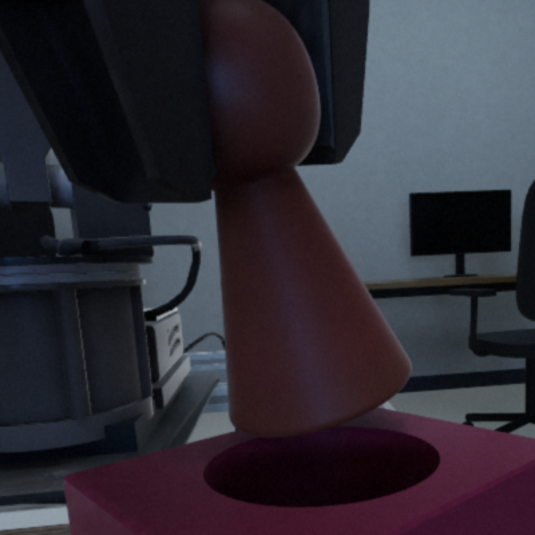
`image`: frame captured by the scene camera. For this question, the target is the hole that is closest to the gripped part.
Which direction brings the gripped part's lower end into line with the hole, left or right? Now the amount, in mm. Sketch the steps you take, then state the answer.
Lower end at [321, 391], hole at [322, 458]
Gap along the axis ≈ 7.8 mm
Pushed straight in, it lands at [323, 427]
Its miss has a component of 2.9 px right
Scale that way ≈ 5.18 px/mm
Offset = 2.9 / 5.18 = 0.6 mm
=> left, 0.6 mm
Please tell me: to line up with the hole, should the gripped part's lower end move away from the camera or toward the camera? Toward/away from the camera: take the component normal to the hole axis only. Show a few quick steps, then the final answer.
Lower end at [321, 391], hole at [322, 458]
Gap along the axis ≈ 7.8 mm
Pushed straight in, it lands at [323, 427]
Its miss has a component of 31.0 px away from the camera
Scale that way ≈ 1.53 px/mm
Offset = 31.0 / 1.53 = 20.3 mm
=> toward
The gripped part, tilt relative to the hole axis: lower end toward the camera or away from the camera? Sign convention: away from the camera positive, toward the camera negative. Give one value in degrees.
10
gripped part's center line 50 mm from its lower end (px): [242, 141]
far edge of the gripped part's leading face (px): [316, 362]
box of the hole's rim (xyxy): [203, 426, 439, 506]
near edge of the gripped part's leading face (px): [328, 431]
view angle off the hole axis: 71°
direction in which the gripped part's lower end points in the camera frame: [0.26, 0.90, 0.35]
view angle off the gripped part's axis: 69°
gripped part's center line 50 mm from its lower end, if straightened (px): [306, 137]
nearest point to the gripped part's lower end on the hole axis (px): [320, 415]
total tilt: 16°
